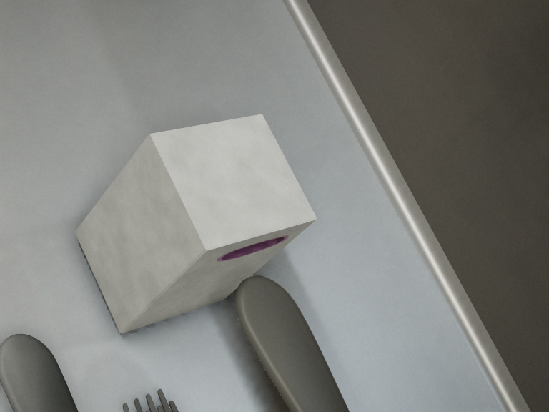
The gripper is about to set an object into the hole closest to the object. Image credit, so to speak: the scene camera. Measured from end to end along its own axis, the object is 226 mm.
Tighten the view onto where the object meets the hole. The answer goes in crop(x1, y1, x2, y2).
crop(70, 132, 350, 412)
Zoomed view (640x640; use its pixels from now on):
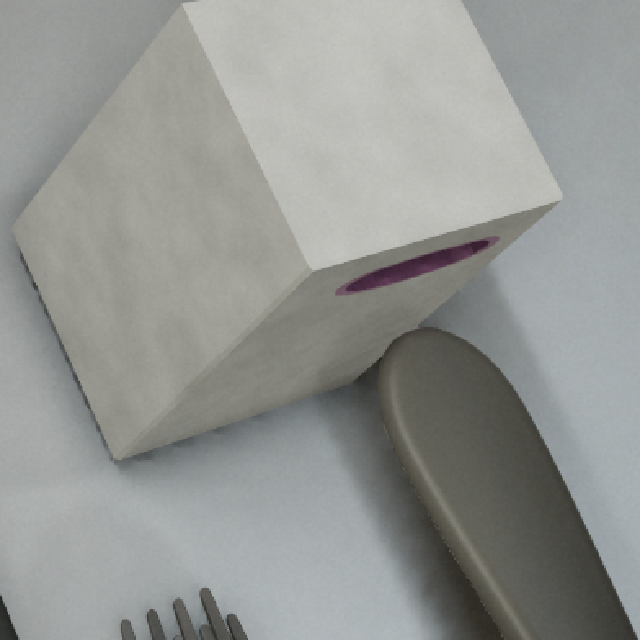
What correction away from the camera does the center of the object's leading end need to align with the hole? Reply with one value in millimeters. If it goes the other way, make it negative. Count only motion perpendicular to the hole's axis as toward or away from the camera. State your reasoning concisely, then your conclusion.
Leading end at (408, 331), hole at (417, 266)
Gap along the axis ≈ 6.6 mm
Pushed straight in, it lands at (384, 282)
Its miss has a component of 1.1 px nearer to the camera
Scale that way ≈ 1.88 px/mm
Offset = 1.1 / 1.88 = 0.6 mm
So: 0.6
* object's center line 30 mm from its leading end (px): (525, 558)
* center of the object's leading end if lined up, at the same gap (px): (442, 315)
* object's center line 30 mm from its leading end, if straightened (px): (521, 560)
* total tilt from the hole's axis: 1 deg
